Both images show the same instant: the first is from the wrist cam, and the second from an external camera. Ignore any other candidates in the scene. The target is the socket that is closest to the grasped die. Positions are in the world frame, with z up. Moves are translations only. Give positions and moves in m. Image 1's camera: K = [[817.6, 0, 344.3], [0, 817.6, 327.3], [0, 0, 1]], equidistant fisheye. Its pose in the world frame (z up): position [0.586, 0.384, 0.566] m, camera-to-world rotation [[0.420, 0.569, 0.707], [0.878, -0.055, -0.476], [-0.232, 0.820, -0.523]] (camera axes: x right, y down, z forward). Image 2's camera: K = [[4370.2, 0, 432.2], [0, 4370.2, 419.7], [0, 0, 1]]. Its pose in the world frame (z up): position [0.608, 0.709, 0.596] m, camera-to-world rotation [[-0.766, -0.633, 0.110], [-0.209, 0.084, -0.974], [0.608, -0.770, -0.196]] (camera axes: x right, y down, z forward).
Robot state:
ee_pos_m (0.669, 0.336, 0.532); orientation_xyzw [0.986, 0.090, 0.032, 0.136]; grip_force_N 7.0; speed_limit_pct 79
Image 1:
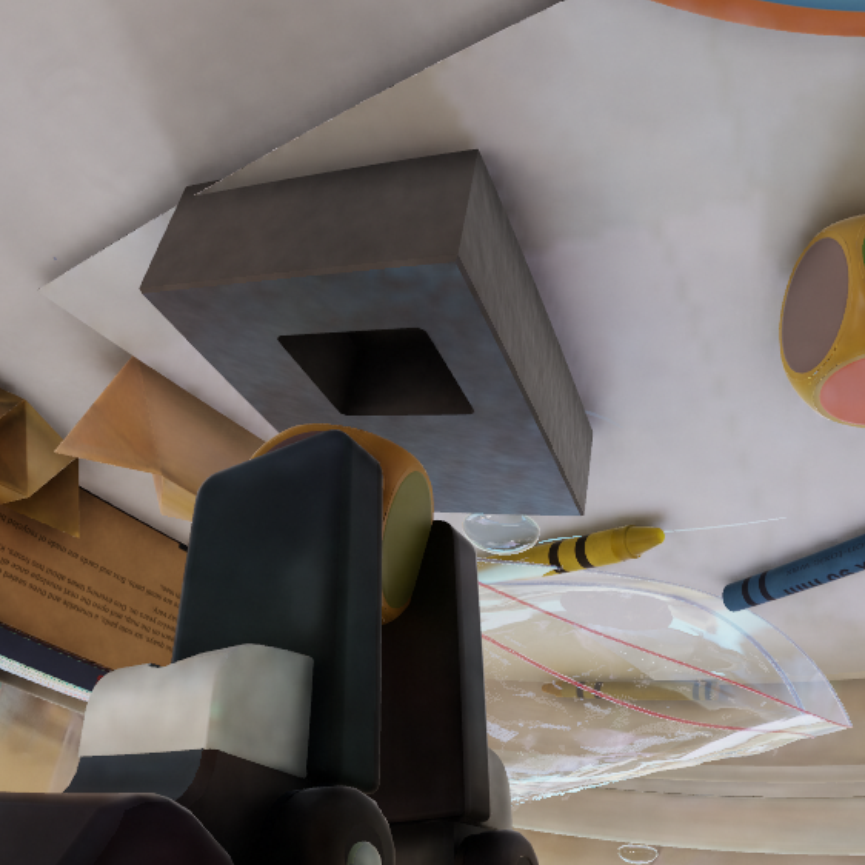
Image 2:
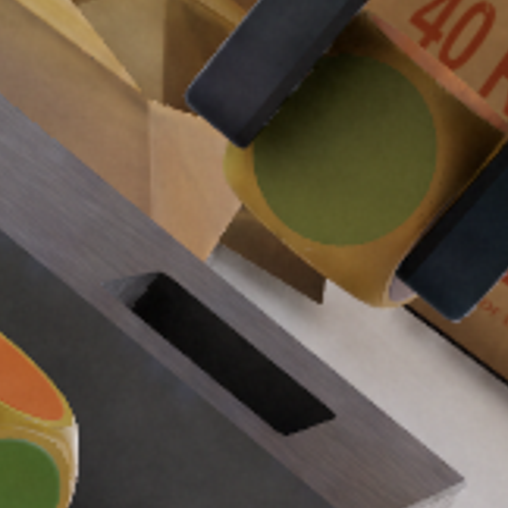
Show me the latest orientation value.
[0.986, 0.090, 0.032, 0.136]
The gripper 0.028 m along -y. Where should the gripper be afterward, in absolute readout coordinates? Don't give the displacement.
(0.669, 0.308, 0.532)
